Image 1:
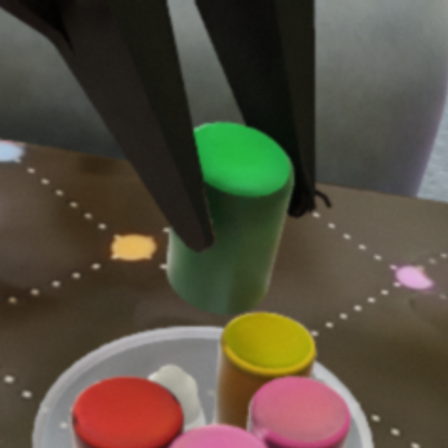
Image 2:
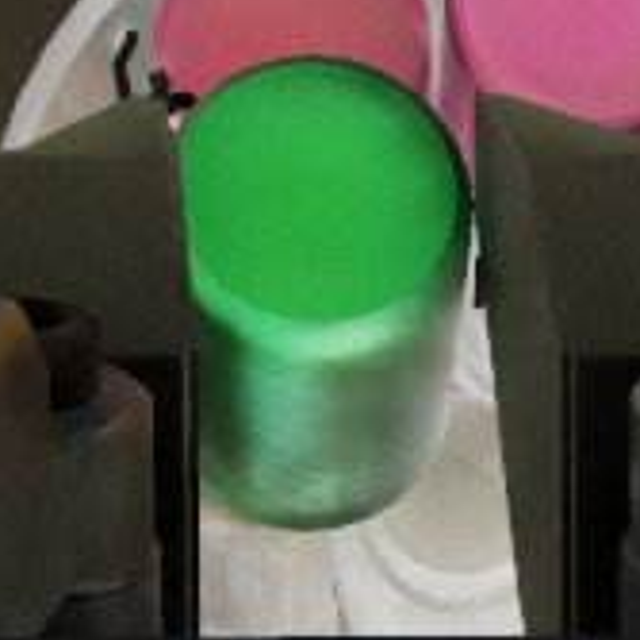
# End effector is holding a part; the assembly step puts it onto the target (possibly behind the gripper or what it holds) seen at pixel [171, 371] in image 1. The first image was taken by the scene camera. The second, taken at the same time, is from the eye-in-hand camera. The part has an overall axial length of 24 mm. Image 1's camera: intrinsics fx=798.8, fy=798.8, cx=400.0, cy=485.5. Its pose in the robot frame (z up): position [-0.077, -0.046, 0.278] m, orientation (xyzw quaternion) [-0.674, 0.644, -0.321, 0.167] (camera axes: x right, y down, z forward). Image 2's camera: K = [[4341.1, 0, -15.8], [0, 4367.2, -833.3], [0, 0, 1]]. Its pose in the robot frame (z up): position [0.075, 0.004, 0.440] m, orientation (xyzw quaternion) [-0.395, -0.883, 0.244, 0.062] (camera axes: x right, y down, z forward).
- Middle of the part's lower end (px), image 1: (218, 275)
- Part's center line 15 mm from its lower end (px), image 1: (230, 205)
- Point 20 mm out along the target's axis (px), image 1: (172, 274)
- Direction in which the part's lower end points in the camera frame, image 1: [-0.31, 0.48, 0.82]
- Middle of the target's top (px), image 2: (459, 454)
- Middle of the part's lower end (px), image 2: (301, 387)
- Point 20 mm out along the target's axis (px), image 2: (464, 371)
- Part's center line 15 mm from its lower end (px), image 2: (310, 264)
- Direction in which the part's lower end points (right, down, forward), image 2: [0.03, 0.64, 0.77]
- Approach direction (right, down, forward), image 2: [0.08, 0.48, 0.87]
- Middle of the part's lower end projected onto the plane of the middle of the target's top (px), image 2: (307, 456)
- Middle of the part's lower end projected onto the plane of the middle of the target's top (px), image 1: (213, 353)

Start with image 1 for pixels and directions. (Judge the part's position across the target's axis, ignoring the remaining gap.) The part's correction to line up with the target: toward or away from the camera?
Toward

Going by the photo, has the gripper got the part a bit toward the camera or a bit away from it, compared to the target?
A bit away from the camera, 5.3 mm.

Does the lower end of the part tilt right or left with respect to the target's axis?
Left

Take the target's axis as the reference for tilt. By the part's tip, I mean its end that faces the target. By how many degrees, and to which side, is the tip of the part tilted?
4° to the left

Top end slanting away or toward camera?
toward

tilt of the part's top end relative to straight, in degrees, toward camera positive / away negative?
+11°

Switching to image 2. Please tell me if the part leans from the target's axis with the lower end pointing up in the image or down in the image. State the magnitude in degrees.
11° down

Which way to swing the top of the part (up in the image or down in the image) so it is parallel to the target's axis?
Down
